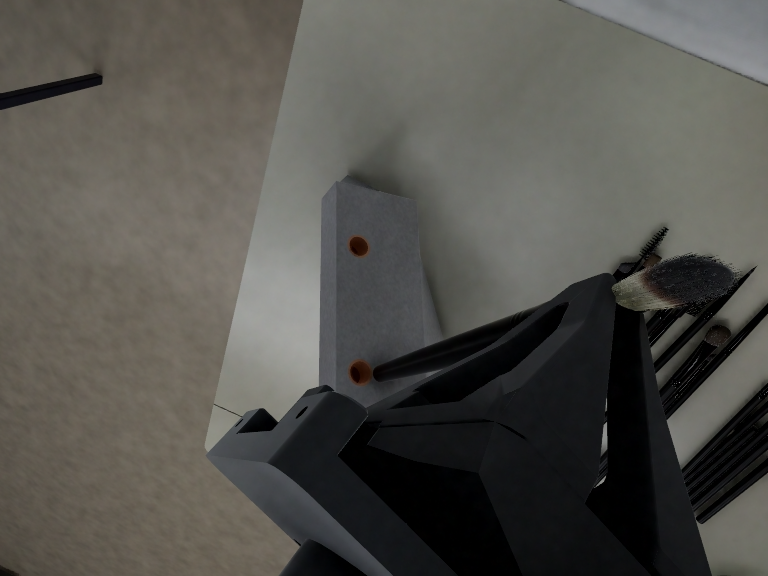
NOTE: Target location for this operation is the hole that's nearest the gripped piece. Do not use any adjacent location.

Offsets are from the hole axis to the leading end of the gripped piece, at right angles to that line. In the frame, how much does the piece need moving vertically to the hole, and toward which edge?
4.3 mm, toward the top edge
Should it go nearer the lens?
Yes
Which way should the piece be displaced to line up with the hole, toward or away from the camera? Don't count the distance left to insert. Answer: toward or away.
toward
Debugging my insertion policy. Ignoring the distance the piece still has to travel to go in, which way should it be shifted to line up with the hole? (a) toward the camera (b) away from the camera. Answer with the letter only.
a
